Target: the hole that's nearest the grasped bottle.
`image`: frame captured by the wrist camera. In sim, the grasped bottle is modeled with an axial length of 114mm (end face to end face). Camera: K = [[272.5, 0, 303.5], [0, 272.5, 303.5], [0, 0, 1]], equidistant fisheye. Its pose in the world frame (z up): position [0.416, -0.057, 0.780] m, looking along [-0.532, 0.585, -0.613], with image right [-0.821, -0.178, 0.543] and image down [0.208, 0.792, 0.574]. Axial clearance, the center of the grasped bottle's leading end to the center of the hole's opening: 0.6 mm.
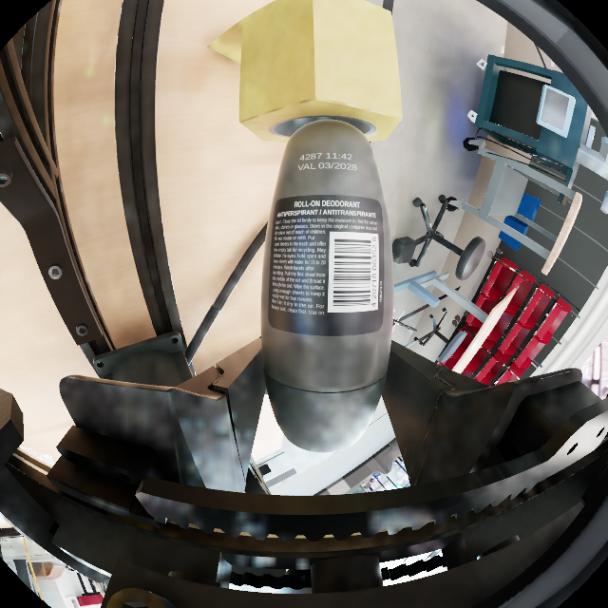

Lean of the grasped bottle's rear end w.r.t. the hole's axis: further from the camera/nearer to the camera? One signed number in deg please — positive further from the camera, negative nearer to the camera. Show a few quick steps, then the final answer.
Leading end at (327, 122)
50 mm back along its center line: (327, 266)
If it were straight, that would be at (328, 263)
The difference has a component of 4.7 px nearer to the camera
At about 0.61 px/mm, that's 4.7 / 0.61 = 7.7 mm
Its rear end leans asin(7.7 / 50) = 9° that way, so its leading end points further from the camera
Answer: -9

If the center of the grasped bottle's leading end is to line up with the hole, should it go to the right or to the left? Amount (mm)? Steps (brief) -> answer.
Leading end at (327, 122), hole at (322, 129)
Gap along the axis ≈ 0.6 mm
Pushed straight in, it lands at (327, 121)
Its miss has a component of 5.9 px to the right
Scale that way ≈ 2.8 px/mm
Offset = 5.9 / 2.8 = 2.1 mm
Answer: Left, 2.1 mm

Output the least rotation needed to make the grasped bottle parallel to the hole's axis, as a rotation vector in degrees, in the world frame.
[-7, -2, 5]

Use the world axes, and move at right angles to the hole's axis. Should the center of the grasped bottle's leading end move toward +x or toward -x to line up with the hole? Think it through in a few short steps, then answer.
Move to the right ≈ -2.1 mm, along [-0.77, -0.21, 0.60]
Move further from the camera ≈ 9.8 mm, along [-0.63, 0.26, -0.73]
x: -2.1 × -0.77 + 9.8 × -0.63 = -4.6 mm
Answer: -x

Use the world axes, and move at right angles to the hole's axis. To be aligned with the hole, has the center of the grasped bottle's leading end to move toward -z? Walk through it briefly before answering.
Move to the right ≈ -2.1 mm, along [-0.77, -0.21, 0.60]
Move further from the camera ≈ 9.8 mm, along [-0.63, 0.26, -0.73]
z: -2.1 × 0.6 + 9.8 × -0.73 = -8.4 mm
Answer: Yes

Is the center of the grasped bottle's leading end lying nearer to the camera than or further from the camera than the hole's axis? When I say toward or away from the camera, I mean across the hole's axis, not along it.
Nearer

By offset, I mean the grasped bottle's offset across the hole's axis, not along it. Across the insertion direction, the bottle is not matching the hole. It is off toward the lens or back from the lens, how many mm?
Toward the lens, 9.8 mm.

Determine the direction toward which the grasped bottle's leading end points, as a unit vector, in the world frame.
[-0.10, -0.89, -0.44]

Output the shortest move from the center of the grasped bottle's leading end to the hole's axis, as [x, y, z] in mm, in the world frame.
[-4.5, 2.9, -8.4]

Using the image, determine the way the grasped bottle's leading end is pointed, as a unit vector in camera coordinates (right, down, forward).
[0.01, -0.98, -0.20]
